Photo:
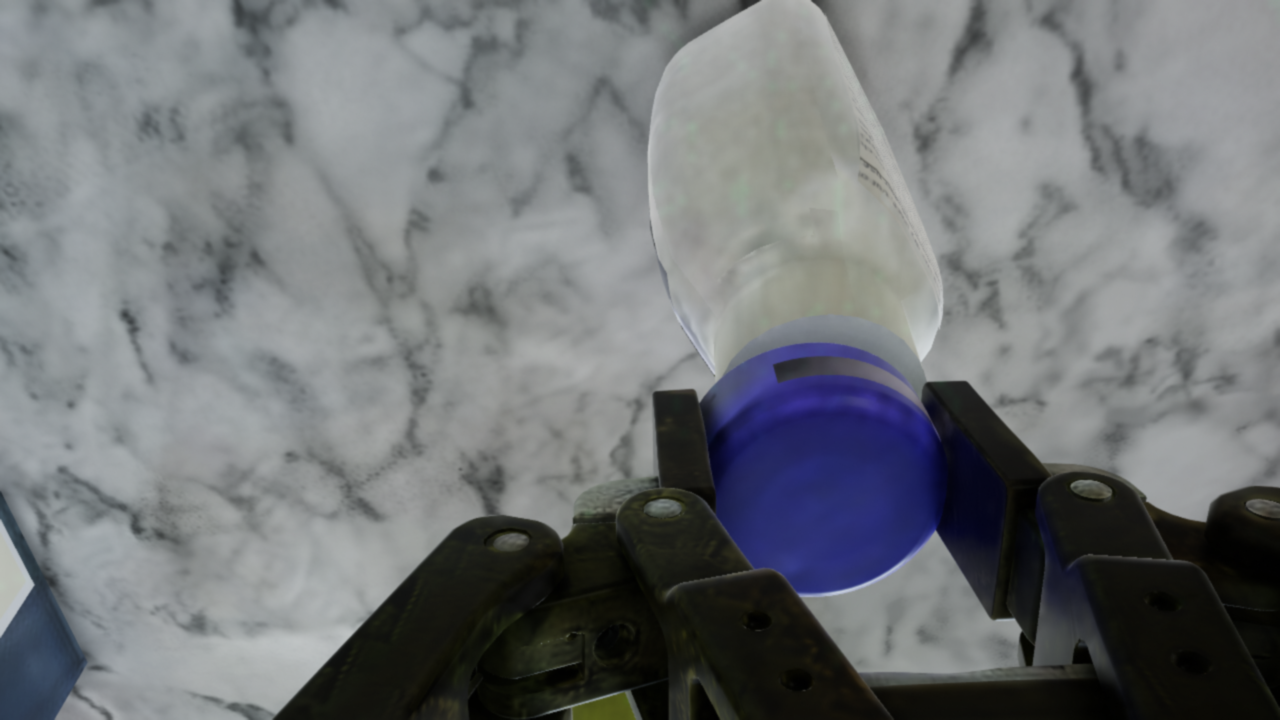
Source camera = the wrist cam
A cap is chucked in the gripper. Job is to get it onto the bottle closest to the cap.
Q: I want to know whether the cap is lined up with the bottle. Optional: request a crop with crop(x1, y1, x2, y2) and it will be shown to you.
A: crop(600, 220, 1100, 720)
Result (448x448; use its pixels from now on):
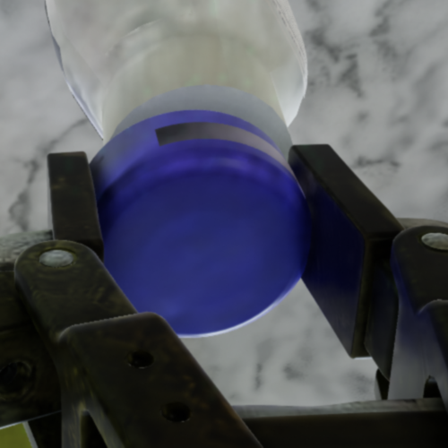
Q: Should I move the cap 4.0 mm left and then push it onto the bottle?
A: Not yet. That move goes the wrong way. Swing the cap's back end 5° left and 5° to the far side, pivoting on its leading end. Shift the cap 4.0 mm right. Then push it straight on.
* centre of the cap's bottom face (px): [183, 201]
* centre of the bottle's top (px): [198, 162]
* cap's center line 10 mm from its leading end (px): [192, 231]
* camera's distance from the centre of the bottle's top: 18.1 cm
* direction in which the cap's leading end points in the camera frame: [-0.03, -0.47, 0.88]
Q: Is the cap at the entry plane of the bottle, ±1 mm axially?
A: no
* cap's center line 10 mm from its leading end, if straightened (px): [188, 236]
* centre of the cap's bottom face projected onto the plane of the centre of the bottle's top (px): [178, 167]
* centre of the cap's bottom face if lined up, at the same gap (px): [204, 196]
